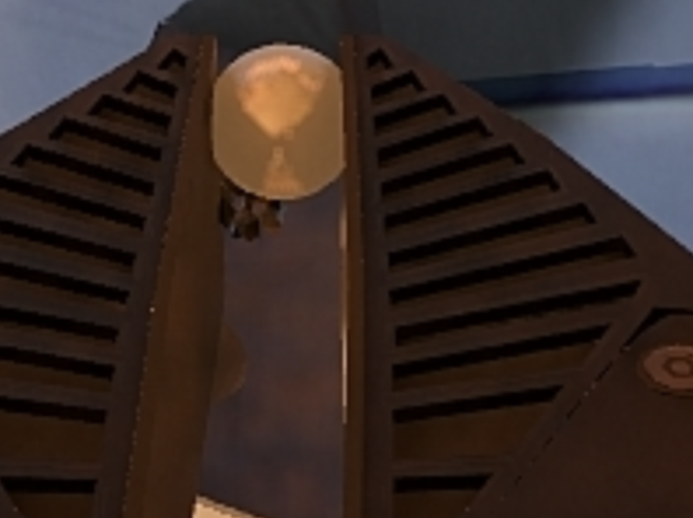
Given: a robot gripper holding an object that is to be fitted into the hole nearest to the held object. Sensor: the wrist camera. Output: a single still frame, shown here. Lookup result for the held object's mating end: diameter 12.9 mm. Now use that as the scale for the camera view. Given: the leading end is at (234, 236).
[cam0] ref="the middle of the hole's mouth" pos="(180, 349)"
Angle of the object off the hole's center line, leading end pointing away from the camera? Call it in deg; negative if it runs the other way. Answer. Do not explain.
4.8

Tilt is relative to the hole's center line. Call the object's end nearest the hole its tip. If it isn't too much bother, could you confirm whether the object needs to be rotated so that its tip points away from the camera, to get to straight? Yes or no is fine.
No

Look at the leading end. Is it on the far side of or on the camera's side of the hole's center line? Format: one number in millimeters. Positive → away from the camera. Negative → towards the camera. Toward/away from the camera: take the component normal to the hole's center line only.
-4.0

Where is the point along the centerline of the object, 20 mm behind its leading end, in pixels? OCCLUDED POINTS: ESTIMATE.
(299, 80)

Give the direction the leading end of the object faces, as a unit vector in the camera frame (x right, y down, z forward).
[-0.33, 0.74, 0.59]

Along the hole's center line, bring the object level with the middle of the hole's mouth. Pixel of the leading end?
(173, 377)
